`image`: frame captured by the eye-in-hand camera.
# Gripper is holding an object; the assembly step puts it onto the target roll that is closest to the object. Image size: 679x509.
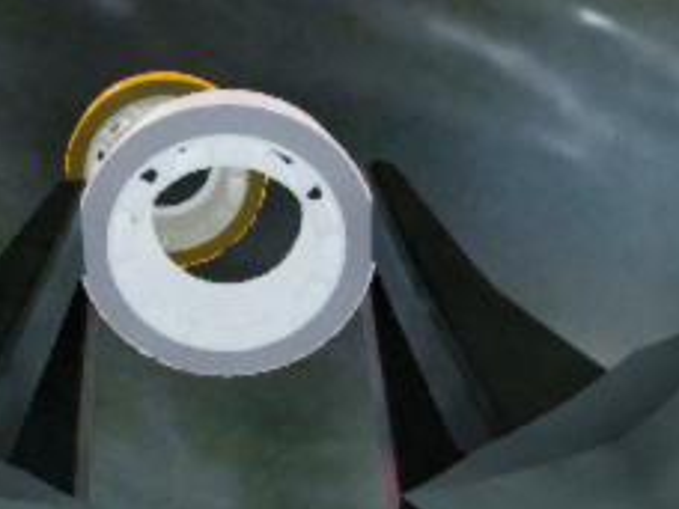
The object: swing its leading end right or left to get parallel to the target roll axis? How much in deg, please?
left, 8°

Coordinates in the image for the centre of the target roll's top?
(167, 176)

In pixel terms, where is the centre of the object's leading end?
(227, 216)

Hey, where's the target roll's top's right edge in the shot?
(268, 173)

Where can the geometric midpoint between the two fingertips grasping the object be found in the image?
(225, 197)

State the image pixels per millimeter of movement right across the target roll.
4.8

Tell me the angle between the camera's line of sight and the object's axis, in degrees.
17°

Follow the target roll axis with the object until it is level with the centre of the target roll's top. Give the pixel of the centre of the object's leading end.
(208, 176)

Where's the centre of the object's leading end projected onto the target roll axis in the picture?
(175, 216)
